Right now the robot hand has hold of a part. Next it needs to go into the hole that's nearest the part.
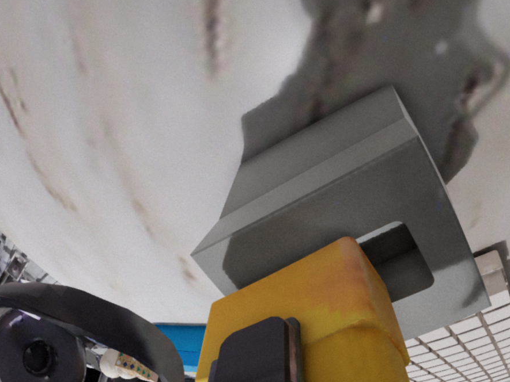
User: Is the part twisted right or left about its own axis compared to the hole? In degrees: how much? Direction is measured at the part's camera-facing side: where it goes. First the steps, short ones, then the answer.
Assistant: Across its leading end, its midline runs from [233, 327] to [371, 263]
Matched to the hole, that would run from [234, 328] to [370, 262]
So it's rolled about 1° right
Final answer: Right, 1°
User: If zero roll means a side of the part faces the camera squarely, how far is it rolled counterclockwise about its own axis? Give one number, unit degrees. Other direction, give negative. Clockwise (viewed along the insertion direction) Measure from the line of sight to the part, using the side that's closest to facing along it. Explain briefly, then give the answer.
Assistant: Across its leading end, its midline runs from [233, 327] to [371, 263]
Square to the camera, that would run from [214, 299] to [378, 295]
So it's rolled about 32° counterclockwise
Final answer: 32
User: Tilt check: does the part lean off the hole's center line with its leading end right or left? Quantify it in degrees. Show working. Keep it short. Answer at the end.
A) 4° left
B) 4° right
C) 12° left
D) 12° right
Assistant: Leading end at [296, 300]
10 mm back along its center line: [297, 318]
If it were straight, that would be at [291, 318]
The difference has a component of 5.7 px right
At about 2.77 px/mm, that's 5.7 / 2.77 = 2.1 mm
Its back end leans asin(2.1 / 10) = 12° that way, so its leading end points left
Final answer: C
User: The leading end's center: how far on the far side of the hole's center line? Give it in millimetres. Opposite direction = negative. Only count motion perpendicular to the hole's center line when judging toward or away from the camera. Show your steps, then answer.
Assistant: Leading end at [296, 300], hole at [343, 286]
Gap along the axis ≈ 7.5 mm
Pushed straight in, it lands at [300, 287]
Its miss has a component of 9.2 px away from the camera
Scale that way ≈ 1.85 px/mm
Offset = 9.2 / 1.85 = 5.0 mm
Final answer: 5.0
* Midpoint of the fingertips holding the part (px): [298, 365]
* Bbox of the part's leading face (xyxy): [207, 232, 388, 347]
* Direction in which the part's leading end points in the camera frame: [-0.08, -0.38, 0.92]
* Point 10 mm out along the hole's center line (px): [341, 303]
